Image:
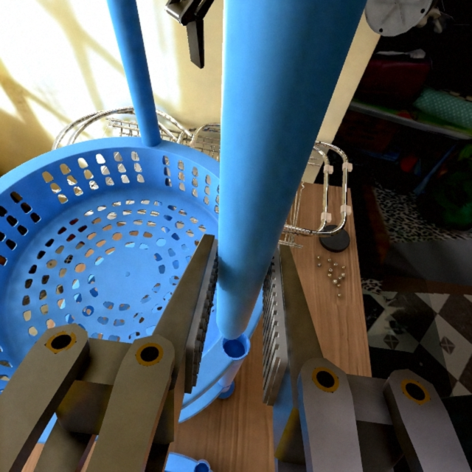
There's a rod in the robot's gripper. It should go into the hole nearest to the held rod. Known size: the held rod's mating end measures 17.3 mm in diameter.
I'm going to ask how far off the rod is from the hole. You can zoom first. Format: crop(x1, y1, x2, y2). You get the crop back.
crop(180, 290, 280, 390)
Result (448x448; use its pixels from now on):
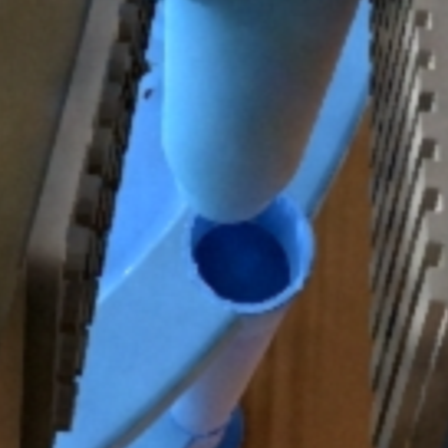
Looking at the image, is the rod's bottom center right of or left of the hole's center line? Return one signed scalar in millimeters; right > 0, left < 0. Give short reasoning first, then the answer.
Bottom at [227, 168], hole at [248, 243]
Gap along the axis ≈ 22.3 mm
Pushed straight in, it lands at [221, 202]
Its miss has a component of 27.4 px left
Scale that way ≈ 5.76 px/mm
Offset = 27.4 / 5.76 = 4.8 mm
Final answer: -4.8
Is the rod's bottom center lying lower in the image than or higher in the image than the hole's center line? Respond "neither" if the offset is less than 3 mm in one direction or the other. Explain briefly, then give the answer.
Bottom at [227, 168], hole at [248, 243]
Gap along the axis ≈ 22.3 mm
Pushed straight in, it lands at [221, 202]
Its miss has a component of 40.8 px up in the image
Scale that way ≈ 5.97 px/mm
Offset = 40.8 / 5.97 = 6.8 mm
Final answer: Higher
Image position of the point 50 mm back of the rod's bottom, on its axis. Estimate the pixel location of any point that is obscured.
[247, 65]
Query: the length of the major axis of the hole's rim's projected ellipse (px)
118 px
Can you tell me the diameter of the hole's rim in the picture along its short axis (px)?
112 px
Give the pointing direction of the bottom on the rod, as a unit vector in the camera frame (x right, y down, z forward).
[-0.06, 0.53, 0.85]
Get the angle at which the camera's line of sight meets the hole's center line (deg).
12 degrees
